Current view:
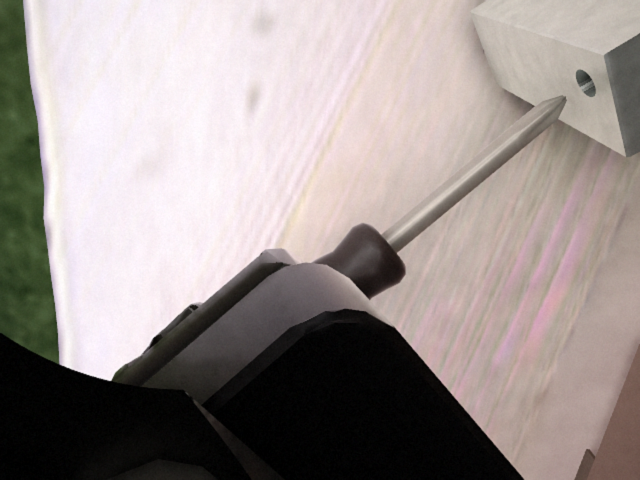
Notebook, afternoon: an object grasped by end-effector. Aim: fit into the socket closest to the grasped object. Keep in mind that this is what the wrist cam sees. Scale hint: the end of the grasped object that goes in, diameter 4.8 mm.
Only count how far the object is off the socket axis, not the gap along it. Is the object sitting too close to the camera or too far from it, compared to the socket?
Too far
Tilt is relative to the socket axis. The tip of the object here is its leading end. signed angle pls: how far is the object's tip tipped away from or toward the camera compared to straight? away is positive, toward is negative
+7.6°
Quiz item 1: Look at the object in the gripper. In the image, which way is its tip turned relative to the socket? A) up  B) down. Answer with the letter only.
A
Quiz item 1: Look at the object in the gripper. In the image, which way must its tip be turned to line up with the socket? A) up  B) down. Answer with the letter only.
B
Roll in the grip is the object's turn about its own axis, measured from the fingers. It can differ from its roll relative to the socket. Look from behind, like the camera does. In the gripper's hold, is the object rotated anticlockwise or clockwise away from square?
It's rotated clockwise by 18.1 degrees.
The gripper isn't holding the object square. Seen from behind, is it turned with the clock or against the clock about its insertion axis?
It's turned with the clock.
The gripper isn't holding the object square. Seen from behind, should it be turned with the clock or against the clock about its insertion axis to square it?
It should be turned against the clock.
